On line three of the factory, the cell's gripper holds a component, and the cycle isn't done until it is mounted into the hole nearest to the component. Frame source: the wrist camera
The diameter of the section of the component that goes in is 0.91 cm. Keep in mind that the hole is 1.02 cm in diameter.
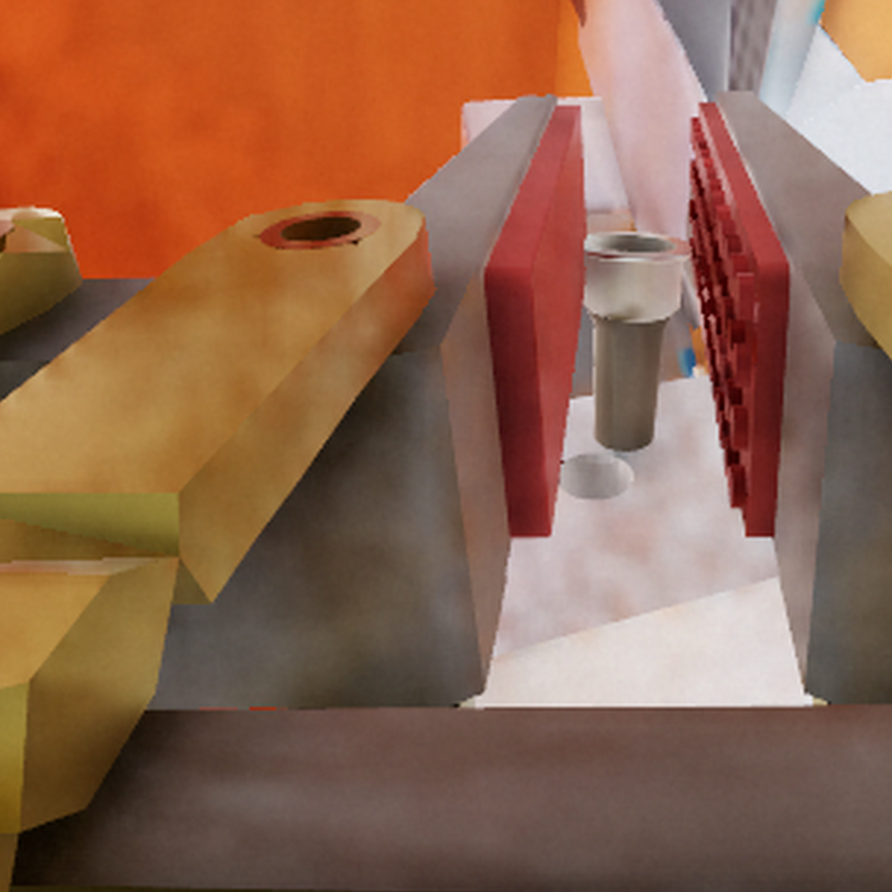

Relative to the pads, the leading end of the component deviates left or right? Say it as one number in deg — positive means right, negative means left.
-4
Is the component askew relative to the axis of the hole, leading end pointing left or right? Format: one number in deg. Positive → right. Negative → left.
-1
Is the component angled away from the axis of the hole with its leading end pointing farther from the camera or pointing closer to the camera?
closer
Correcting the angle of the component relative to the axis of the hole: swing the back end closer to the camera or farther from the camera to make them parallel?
closer
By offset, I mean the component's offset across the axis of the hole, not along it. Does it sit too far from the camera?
Yes.
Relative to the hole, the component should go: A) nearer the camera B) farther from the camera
A
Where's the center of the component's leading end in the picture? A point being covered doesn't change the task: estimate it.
(623, 440)
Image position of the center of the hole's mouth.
(594, 475)
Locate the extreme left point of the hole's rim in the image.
(555, 474)
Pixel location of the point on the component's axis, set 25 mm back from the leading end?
(633, 261)
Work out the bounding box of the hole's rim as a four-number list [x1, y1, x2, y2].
[556, 453, 633, 500]
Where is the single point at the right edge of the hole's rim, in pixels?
(633, 476)
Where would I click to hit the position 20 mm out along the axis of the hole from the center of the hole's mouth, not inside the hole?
(596, 342)
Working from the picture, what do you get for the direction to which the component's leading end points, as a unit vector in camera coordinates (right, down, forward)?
[-0.05, 0.96, 0.29]
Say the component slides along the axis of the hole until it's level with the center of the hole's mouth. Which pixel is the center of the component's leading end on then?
(622, 454)
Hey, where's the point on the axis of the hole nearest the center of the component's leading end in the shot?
(594, 461)
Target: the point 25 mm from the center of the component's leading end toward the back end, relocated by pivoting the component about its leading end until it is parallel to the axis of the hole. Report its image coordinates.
(628, 272)
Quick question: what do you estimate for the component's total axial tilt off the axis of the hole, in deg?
10°
